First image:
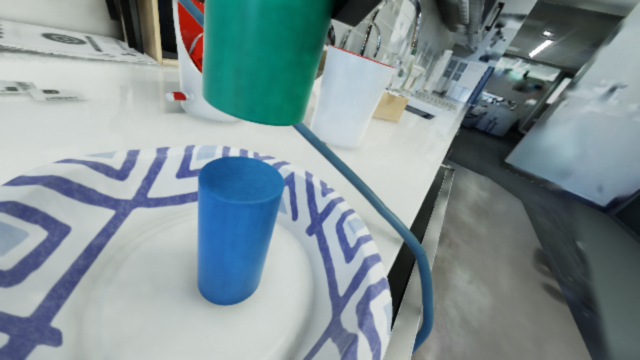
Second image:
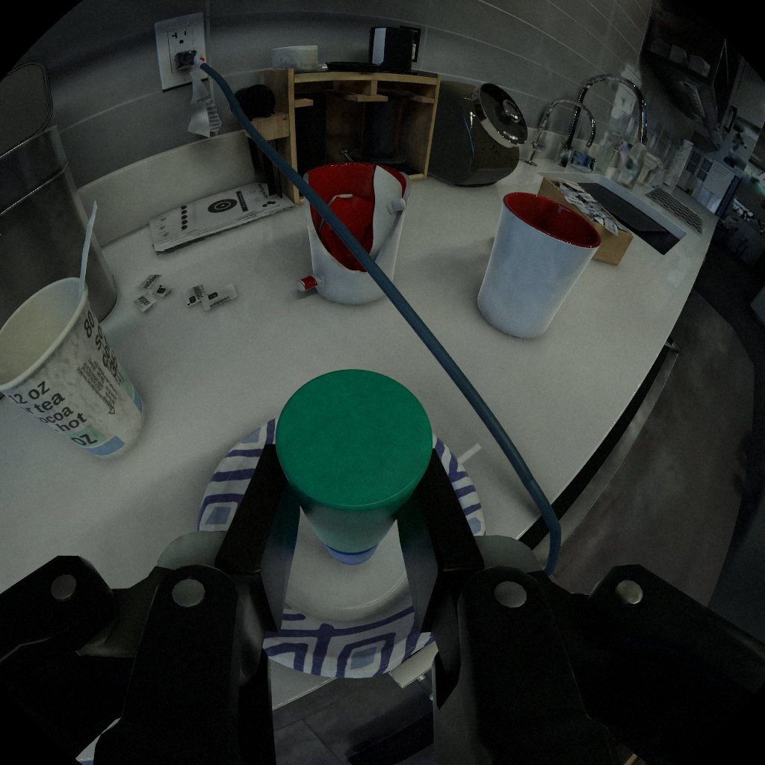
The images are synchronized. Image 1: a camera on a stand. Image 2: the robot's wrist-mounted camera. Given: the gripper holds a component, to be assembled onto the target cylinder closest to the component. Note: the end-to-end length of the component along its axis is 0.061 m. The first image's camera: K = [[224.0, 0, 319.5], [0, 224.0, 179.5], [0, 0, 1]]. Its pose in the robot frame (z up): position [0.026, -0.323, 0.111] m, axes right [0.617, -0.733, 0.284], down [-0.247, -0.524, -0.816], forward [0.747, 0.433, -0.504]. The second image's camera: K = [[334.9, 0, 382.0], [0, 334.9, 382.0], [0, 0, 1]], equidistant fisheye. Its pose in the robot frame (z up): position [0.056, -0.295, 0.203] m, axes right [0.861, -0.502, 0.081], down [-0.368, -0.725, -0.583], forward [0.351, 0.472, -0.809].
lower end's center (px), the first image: (256,106)
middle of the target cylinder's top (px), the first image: (244,175)
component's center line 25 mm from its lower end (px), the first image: (273,2)
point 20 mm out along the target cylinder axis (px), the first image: (252,122)
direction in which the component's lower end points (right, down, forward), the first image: [-0.30, 0.82, 0.50]
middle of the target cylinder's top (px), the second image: (350,520)
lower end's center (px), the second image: (350,512)
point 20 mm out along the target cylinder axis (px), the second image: (350,509)
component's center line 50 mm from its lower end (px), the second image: (353,454)
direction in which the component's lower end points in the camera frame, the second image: [-0.10, 0.58, 0.81]
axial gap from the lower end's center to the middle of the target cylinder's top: 26.0 mm
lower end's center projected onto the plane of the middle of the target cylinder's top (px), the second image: (351,526)
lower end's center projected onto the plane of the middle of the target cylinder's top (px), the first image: (245,179)
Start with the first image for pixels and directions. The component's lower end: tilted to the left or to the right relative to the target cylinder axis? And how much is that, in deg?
left, 1 degree
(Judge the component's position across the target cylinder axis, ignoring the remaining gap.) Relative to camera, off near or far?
Near
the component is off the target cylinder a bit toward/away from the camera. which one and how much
toward, 2.5 mm
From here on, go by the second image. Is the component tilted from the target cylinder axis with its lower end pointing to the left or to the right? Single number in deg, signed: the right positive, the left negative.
-1
